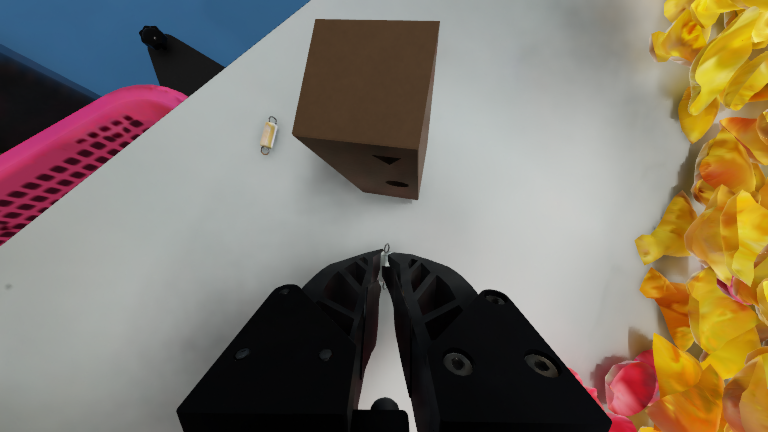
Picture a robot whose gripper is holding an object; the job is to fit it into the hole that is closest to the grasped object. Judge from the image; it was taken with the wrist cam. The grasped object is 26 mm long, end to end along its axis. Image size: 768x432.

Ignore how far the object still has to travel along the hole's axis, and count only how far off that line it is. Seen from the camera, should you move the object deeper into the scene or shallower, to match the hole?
Shallower

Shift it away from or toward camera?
Toward

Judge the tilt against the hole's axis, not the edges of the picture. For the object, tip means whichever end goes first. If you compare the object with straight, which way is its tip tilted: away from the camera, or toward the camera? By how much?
Toward the camera, 13 degrees

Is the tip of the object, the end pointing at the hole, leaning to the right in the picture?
No
